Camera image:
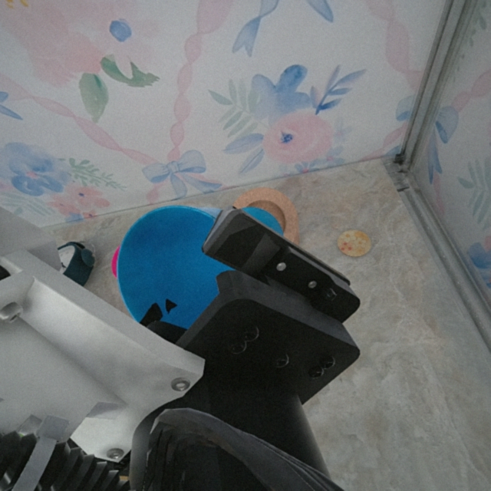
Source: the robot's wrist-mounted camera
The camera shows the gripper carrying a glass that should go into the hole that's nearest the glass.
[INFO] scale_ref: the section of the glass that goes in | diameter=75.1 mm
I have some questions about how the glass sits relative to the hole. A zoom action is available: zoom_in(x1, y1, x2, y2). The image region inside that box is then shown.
zoom_in(150, 150, 360, 360)
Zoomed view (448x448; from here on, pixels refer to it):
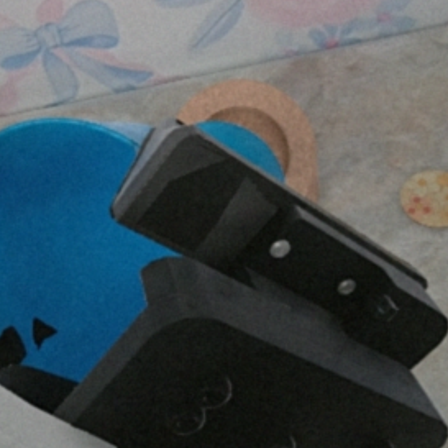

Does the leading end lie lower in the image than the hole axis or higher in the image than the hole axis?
lower

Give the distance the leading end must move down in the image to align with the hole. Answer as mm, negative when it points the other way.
-17.6

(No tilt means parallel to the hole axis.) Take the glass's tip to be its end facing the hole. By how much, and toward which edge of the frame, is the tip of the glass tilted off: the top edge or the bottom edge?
3° toward the top edge

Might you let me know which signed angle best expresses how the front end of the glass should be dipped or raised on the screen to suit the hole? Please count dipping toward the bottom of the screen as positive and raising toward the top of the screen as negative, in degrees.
+3°

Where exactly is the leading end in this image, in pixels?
(215, 193)

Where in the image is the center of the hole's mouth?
(239, 156)

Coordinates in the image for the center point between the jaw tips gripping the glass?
(102, 239)

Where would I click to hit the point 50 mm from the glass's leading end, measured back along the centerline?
(187, 207)

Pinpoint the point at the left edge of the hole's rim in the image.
(190, 156)

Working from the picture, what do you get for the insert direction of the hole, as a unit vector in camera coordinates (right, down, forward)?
[0.17, -0.09, 0.98]

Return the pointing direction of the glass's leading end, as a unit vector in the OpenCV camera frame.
[0.27, -0.14, 0.95]

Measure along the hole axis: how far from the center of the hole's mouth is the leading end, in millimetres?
Unclear when looking along the axis: about 131 to 179 mm. A side view would help.

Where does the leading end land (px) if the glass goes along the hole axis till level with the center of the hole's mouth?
(245, 178)

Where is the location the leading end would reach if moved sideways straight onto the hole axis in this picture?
(206, 159)
